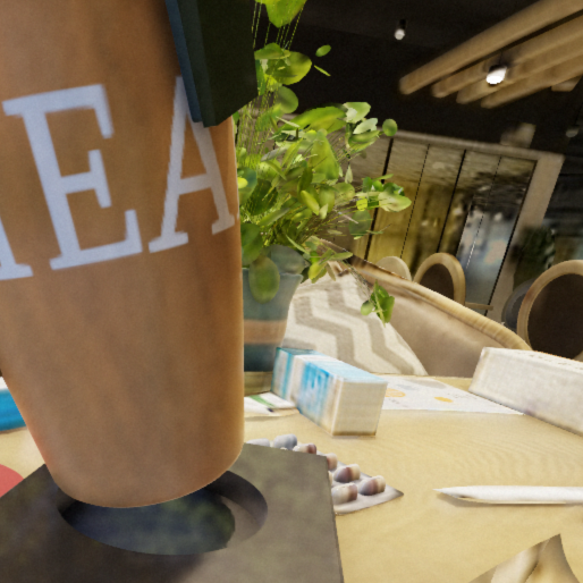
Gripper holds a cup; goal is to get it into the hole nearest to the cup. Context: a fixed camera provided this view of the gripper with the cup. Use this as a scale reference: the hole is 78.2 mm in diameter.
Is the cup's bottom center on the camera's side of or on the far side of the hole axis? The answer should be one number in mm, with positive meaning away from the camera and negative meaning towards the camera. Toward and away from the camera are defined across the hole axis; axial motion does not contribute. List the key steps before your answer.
Bottom at [150, 453], hole at [164, 495]
Gap along the axis ≈ 10.2 mm
Pushed straight in, it lands at [148, 476]
Its miss has a component of 18.4 px away from the camera
Scale that way ≈ 1.12 px/mm
Offset = 18.4 / 1.12 = 16.4 mm
So: 16.4
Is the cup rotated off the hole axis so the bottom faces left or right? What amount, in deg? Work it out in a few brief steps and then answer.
Bottom at [150, 453]
50 mm back along its center line: [120, 326]
If it were straight, that would be at [158, 322]
The difference has a component of 36.6 px left
At about 2.93 px/mm, that's 36.6 / 2.93 = 12.5 mm
Its tail end leans asin(12.5 / 50) = 14° that way, so its bottom points right
So: Right, 14 deg
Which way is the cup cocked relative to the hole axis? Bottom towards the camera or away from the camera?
Away
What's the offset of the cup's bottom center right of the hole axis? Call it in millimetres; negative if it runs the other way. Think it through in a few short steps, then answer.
Bottom at [150, 453], hole at [164, 495]
Gap along the axis ≈ 10.2 mm
Pushed straight in, it lands at [148, 476]
Its miss has a component of 17.3 px left
Scale that way ≈ 2.57 px/mm
Offset = 17.3 / 2.57 = 6.7 mm
So: -6.7
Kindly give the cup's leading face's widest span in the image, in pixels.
191 px
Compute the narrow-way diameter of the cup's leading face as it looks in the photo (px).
92 px
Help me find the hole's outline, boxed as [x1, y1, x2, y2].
[55, 455, 267, 554]
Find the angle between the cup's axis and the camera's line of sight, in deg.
61 deg
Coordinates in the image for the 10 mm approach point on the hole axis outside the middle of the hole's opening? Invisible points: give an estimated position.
[166, 471]
